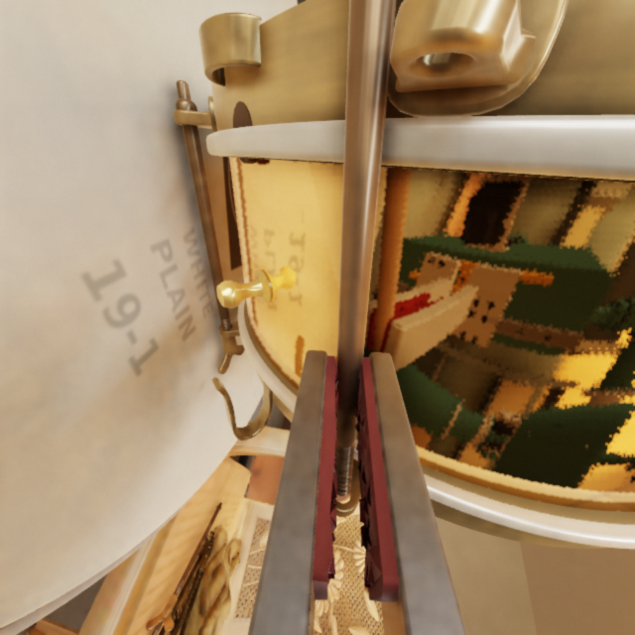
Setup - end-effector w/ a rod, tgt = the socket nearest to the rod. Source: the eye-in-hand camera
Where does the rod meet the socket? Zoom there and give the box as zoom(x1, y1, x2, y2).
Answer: zoom(300, 430, 400, 530)
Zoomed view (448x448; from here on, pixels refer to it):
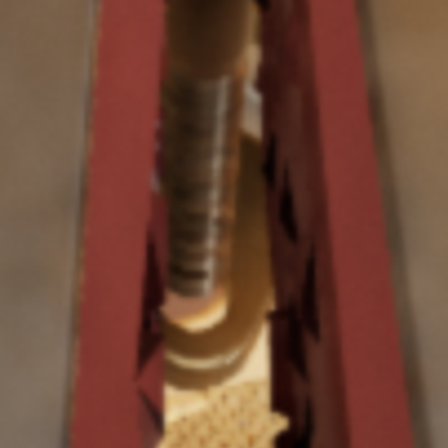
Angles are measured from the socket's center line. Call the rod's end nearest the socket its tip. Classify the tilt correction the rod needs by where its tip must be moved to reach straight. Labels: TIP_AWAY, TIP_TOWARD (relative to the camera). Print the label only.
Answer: TIP_AWAY
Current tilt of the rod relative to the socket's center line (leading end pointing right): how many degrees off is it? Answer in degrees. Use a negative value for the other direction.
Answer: 5.3
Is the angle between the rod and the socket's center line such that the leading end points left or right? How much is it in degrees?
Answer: right, 5.3°
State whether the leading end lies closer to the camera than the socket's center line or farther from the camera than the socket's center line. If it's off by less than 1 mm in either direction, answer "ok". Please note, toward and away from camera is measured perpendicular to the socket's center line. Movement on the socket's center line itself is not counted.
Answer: ok
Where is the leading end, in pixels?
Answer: [188, 260]
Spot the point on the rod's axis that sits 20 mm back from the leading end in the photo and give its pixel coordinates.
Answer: [199, 94]
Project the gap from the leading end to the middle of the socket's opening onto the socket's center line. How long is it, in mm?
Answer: 3.4 mm
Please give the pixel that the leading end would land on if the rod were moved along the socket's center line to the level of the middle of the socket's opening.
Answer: [184, 280]
